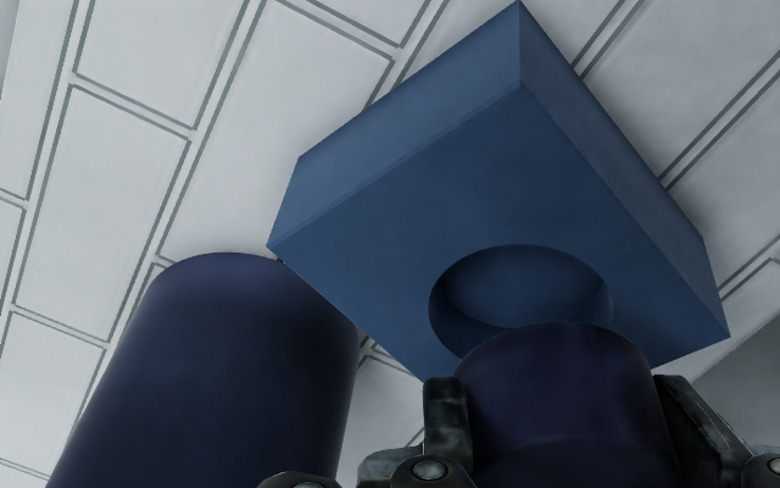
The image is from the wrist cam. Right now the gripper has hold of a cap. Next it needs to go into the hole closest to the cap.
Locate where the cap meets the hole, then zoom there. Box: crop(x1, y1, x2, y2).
crop(350, 58, 780, 488)
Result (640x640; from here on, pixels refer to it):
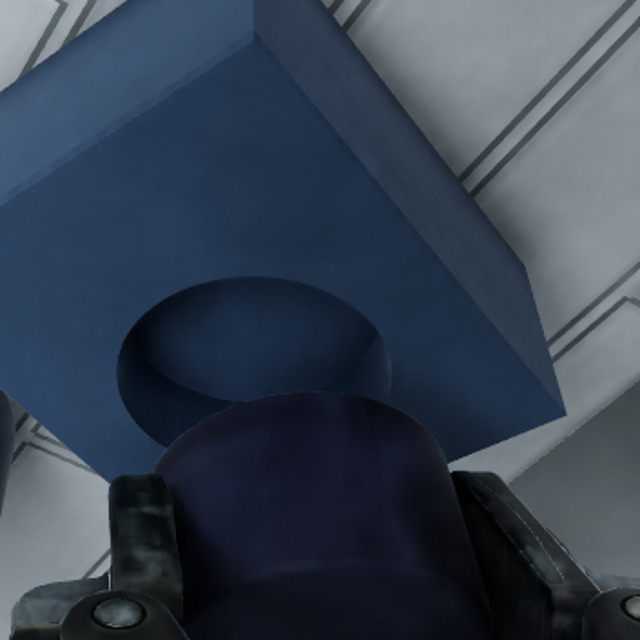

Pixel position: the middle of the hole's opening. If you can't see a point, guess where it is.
(251, 381)

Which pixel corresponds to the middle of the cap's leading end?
(294, 487)

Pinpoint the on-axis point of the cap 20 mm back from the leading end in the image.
(316, 610)

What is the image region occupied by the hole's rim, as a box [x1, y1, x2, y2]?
[116, 277, 392, 471]

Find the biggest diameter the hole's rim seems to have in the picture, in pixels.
275 px

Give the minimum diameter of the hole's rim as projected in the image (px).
194 px

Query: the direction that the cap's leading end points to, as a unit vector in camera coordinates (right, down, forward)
[0.01, -0.67, 0.74]

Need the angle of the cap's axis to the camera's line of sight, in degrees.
53 degrees

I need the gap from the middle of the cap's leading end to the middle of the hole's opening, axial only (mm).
22.5 mm

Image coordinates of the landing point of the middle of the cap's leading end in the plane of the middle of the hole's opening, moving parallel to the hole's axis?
(289, 376)

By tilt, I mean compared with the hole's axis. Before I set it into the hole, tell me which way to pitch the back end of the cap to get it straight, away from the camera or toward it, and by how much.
Toward the camera by 3°

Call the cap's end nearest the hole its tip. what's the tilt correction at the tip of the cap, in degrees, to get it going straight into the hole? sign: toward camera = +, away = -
-3°

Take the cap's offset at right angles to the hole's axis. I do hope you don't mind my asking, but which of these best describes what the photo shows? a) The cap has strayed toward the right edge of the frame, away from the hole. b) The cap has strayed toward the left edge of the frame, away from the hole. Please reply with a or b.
a

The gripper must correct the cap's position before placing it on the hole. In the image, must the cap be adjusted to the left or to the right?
To the left

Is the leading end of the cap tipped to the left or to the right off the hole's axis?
left

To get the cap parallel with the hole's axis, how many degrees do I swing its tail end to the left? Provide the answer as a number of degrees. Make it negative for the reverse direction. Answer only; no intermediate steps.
6
